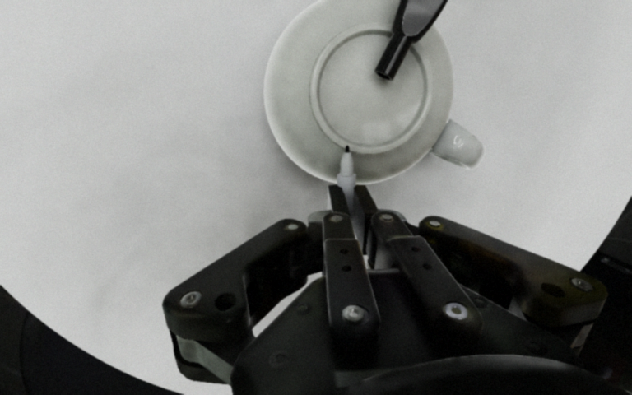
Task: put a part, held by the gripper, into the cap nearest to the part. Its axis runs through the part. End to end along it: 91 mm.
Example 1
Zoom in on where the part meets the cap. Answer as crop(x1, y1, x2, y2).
crop(270, 50, 430, 210)
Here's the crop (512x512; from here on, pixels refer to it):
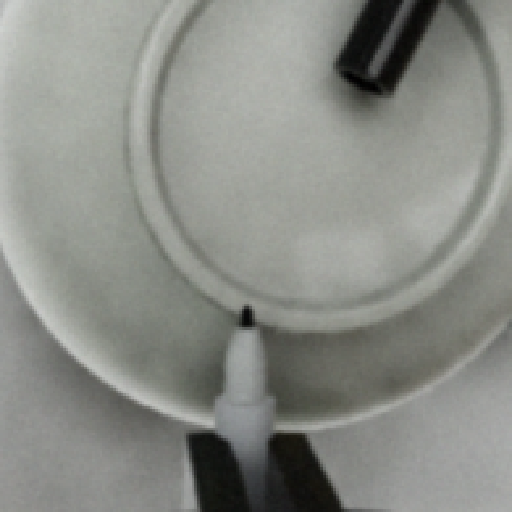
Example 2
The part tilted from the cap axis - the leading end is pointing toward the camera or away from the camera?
toward
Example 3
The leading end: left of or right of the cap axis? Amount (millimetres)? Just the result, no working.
0.1 mm left
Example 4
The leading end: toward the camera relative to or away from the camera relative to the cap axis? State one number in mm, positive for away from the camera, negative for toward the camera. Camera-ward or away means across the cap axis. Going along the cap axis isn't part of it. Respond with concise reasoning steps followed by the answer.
Leading end at [247, 302], cap at [362, 82]
Gap along the axis ≈ 36.7 mm
Pushed straight in, it lands at [358, 87]
Its miss has a component of 6.3 px away from the camera
Scale that way ≈ 1.42 px/mm
Offset = 6.3 / 1.42 = 4.4 mm
So: 4.4
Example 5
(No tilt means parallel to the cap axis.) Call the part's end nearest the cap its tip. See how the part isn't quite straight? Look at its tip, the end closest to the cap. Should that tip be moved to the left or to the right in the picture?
Right
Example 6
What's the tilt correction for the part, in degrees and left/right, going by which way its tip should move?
26° right
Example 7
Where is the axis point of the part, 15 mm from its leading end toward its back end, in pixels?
[245, 393]
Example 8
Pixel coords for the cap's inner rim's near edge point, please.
[364, 77]
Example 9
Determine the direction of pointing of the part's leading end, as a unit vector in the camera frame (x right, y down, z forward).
[0.00, -0.96, -0.29]
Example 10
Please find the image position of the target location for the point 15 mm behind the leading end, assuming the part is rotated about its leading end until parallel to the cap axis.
[205, 384]
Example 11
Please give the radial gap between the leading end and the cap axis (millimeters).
4.4
